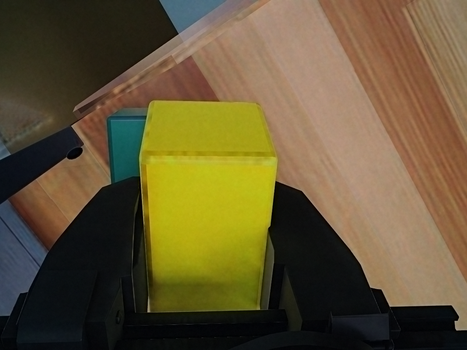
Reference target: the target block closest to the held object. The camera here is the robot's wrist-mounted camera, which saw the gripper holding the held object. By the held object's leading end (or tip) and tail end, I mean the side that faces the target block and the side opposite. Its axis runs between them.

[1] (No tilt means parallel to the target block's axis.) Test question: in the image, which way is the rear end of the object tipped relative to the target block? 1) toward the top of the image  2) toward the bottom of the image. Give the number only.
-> 2
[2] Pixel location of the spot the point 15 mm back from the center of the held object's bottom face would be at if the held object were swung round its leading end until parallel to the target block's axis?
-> (204, 216)
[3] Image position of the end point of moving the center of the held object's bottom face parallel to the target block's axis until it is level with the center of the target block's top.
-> (203, 174)
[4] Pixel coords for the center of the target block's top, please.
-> (151, 159)
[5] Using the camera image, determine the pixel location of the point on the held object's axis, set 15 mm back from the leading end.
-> (205, 232)
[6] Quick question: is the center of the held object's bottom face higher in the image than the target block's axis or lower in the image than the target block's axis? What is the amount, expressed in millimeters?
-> Lower, 5.8 mm
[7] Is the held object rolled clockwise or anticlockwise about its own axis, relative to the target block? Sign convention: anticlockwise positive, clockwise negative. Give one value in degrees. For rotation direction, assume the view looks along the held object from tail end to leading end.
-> -1
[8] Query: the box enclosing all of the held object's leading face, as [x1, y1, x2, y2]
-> [149, 98, 261, 278]
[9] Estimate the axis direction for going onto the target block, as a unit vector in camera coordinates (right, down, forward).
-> [-0.07, -0.24, 0.97]
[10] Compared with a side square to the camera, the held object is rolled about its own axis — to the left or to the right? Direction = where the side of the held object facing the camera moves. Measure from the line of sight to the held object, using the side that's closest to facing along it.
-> Right
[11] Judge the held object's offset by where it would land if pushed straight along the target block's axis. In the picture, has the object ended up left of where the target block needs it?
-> No
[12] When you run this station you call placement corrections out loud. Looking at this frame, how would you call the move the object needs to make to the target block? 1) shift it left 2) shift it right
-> 1
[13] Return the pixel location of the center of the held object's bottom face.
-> (204, 199)
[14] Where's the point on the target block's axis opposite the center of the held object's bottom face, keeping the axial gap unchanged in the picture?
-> (140, 180)
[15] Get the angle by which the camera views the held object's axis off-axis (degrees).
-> 34 degrees
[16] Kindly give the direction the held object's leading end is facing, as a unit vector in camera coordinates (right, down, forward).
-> [-0.07, -0.52, 0.85]
